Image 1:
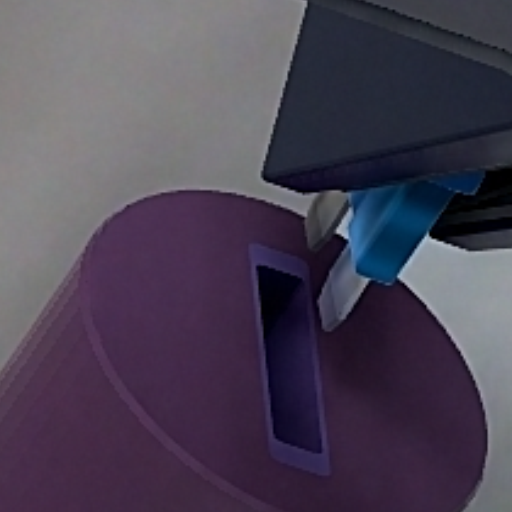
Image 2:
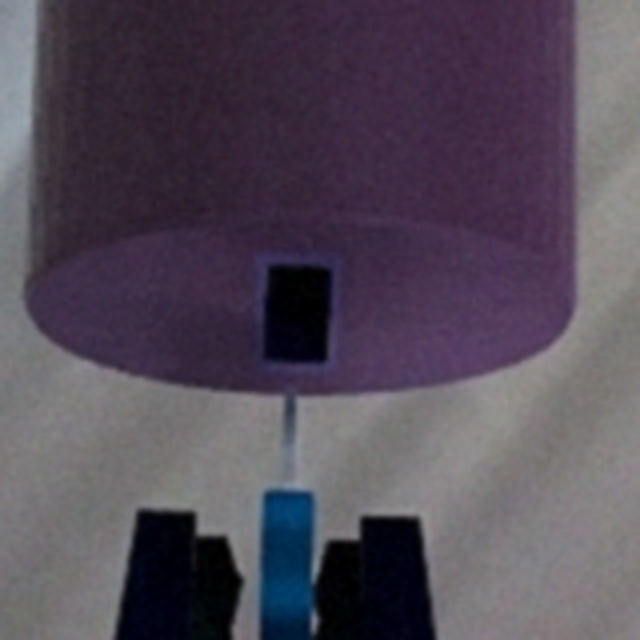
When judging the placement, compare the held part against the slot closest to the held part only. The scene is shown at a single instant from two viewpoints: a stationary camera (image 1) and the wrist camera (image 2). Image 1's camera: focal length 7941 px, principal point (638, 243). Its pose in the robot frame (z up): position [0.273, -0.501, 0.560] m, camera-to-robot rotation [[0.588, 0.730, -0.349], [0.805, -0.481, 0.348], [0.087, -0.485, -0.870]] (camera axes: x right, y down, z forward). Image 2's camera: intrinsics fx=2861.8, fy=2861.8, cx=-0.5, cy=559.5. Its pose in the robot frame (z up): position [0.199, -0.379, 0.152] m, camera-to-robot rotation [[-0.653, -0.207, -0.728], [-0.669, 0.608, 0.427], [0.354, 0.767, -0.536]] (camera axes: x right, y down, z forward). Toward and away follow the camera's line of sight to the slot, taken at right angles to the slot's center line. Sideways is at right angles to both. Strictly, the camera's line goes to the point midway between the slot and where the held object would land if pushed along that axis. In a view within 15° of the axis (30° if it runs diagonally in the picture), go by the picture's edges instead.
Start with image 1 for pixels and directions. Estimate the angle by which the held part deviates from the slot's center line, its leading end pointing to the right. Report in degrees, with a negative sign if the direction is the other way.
3
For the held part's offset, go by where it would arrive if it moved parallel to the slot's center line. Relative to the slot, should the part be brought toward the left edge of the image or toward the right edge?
It should be brought toward the right edge.
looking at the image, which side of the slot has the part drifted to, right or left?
left
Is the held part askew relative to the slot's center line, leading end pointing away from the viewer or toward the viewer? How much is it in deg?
5 degrees toward
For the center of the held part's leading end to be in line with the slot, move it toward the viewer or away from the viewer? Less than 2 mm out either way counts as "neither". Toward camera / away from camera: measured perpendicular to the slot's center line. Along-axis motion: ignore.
toward
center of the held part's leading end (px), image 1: (316, 276)
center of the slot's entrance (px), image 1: (289, 358)
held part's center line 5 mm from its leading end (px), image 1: (348, 226)
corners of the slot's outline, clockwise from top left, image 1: (255, 262), (304, 278), (323, 455), (273, 439)
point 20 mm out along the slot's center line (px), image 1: (421, 173)
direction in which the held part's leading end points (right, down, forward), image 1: [-0.48, 0.73, 0.49]
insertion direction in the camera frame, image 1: [-0.49, 0.67, 0.56]
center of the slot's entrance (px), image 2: (297, 316)
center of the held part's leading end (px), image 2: (289, 406)
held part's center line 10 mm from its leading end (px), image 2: (285, 566)
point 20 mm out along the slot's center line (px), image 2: (289, 637)
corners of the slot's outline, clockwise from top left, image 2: (263, 265), (333, 266), (327, 363), (264, 362)
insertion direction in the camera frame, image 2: [0.05, -0.97, 0.23]
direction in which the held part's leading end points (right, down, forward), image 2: [0.04, -0.99, 0.14]
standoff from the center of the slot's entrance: 4.4 mm
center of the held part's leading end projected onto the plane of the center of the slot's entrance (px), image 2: (291, 339)
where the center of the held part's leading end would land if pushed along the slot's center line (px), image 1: (288, 316)
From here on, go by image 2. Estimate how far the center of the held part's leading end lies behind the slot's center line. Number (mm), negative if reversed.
4.5
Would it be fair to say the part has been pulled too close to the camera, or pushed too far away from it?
pushed
